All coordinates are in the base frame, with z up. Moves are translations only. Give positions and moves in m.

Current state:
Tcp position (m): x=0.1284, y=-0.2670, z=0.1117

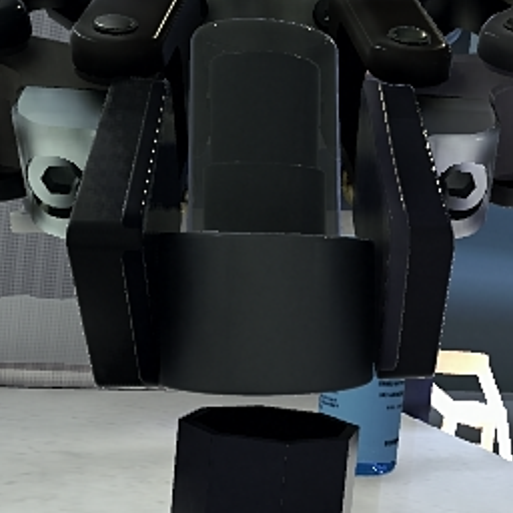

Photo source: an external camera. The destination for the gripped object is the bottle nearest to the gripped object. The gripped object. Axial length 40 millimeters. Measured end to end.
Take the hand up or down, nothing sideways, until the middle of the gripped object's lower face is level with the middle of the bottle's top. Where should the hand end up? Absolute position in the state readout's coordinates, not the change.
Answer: x=0.1284, y=-0.2670, z=0.1076
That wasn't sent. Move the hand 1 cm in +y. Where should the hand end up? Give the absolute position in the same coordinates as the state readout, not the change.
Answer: x=0.1284, y=-0.2570, z=0.1117
